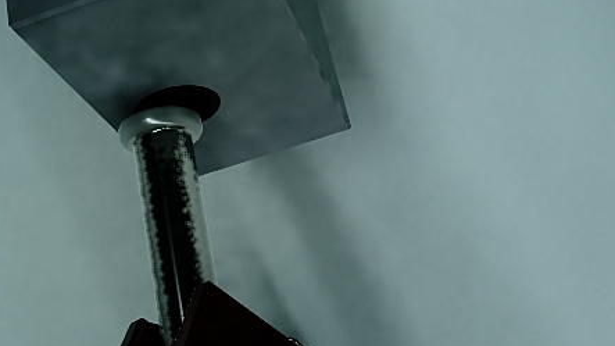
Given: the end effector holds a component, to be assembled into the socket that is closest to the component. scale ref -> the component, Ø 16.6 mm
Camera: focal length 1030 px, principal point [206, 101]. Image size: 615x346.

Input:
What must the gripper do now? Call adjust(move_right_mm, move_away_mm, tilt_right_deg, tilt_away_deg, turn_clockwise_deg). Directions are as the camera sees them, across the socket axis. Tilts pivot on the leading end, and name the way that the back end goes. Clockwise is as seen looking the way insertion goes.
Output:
adjust(4.0, 1.0, 1, -3, 0)
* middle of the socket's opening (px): [177, 108]
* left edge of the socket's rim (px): [133, 116]
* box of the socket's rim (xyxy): [133, 85, 220, 130]
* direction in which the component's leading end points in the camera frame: [-0.16, -0.89, 0.43]
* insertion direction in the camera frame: [-0.18, -0.86, 0.49]
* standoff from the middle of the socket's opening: 3.0 mm
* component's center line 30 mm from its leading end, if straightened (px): [184, 263]
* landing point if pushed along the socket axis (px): [156, 109]
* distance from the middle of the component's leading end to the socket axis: 4.1 mm
